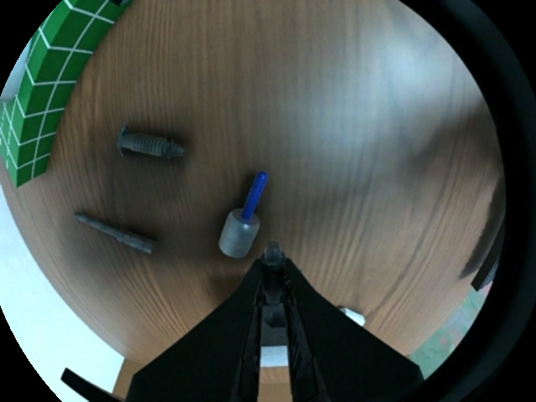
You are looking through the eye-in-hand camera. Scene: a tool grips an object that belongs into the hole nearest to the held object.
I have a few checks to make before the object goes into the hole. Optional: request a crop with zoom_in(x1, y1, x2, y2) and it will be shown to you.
zoom_in(200, 220, 370, 390)
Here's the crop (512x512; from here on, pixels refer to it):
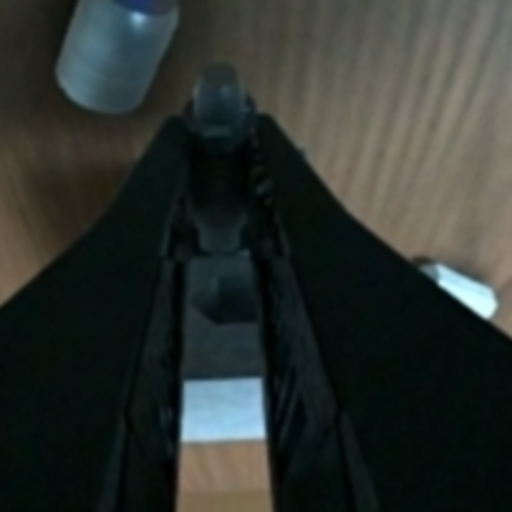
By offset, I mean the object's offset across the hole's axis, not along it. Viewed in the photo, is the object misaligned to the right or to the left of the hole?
Left
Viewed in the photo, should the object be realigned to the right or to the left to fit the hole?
Right
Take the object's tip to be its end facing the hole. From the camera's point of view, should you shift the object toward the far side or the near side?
The near side
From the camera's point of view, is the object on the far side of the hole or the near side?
The far side
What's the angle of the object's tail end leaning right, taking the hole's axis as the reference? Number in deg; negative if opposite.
+4
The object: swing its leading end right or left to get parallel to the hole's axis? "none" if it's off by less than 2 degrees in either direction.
Right
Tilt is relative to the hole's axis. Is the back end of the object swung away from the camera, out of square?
No
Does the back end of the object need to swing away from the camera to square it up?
Yes
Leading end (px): (219, 235)
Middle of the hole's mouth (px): (243, 298)
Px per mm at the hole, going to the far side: 3.9
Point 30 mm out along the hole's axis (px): (233, 217)
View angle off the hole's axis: 30 degrees
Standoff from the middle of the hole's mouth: 20.9 mm
